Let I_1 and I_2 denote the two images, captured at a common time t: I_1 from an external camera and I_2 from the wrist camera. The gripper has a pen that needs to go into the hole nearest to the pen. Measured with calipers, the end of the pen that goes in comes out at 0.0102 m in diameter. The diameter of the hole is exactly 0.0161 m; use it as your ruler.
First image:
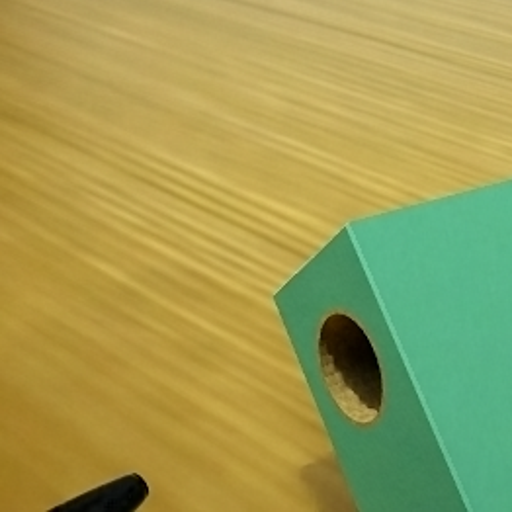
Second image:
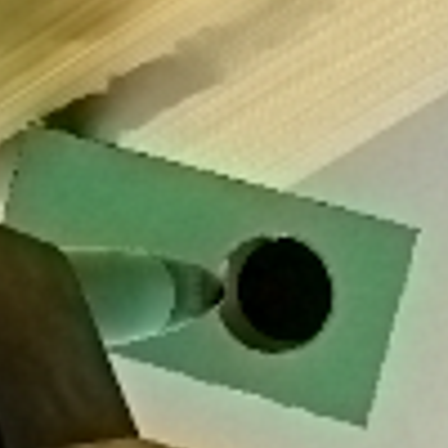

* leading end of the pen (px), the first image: (142, 482)
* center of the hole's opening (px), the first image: (349, 368)
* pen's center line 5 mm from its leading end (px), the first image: (109, 506)
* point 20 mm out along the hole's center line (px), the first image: (223, 413)
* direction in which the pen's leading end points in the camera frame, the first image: [0.58, -0.35, 0.73]
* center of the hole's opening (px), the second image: (273, 293)
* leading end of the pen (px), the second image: (212, 289)
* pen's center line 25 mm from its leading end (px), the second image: (124, 295)
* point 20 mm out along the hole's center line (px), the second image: (260, 297)
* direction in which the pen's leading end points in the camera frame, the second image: [0.41, 0.07, 0.91]
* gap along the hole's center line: 33.0 mm
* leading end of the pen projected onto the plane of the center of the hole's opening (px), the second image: (239, 284)
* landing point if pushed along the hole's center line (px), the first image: (362, 398)
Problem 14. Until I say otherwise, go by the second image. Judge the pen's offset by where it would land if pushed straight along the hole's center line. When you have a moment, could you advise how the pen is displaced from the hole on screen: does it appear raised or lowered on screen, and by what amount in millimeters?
Raised, 1.3 mm
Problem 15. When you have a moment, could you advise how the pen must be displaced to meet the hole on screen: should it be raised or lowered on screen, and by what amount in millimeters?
Lowered, 1.3 mm
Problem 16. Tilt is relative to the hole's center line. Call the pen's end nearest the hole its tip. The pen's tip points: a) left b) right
b
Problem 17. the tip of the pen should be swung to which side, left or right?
left
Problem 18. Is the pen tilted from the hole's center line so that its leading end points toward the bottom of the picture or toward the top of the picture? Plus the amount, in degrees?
0°
